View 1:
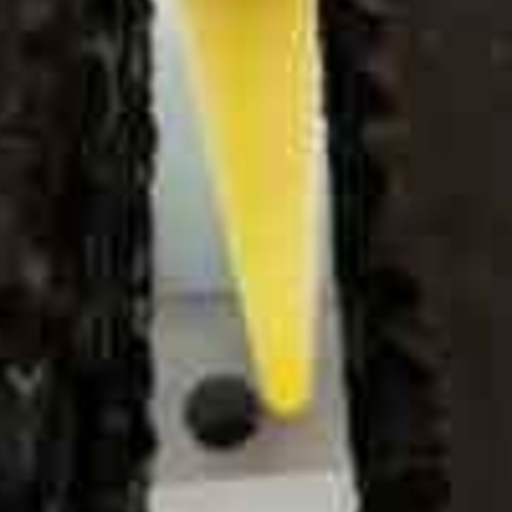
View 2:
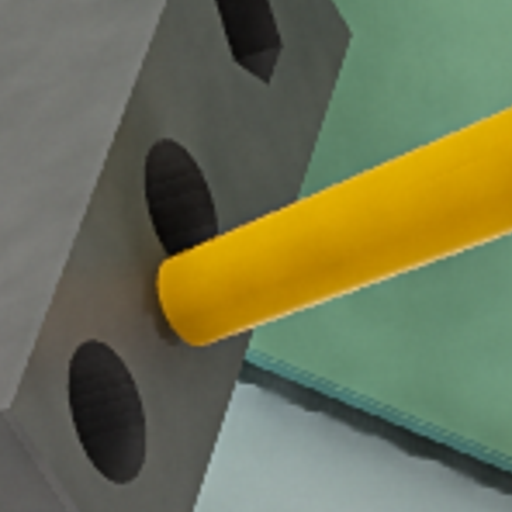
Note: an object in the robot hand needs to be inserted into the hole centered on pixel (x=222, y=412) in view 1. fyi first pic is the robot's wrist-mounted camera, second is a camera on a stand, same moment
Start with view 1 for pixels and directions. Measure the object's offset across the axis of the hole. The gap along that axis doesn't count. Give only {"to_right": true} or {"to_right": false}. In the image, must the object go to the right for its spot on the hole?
{"to_right": false}
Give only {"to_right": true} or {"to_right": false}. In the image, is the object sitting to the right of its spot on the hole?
{"to_right": true}
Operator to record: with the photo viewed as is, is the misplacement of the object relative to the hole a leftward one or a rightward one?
Rightward
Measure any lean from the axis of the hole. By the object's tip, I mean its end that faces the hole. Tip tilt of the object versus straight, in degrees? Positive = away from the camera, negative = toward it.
+6°
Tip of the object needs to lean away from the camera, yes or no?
No
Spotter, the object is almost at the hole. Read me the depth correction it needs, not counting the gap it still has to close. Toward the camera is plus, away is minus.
+2 mm
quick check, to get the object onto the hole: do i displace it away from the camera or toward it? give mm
toward the camera, 2 mm
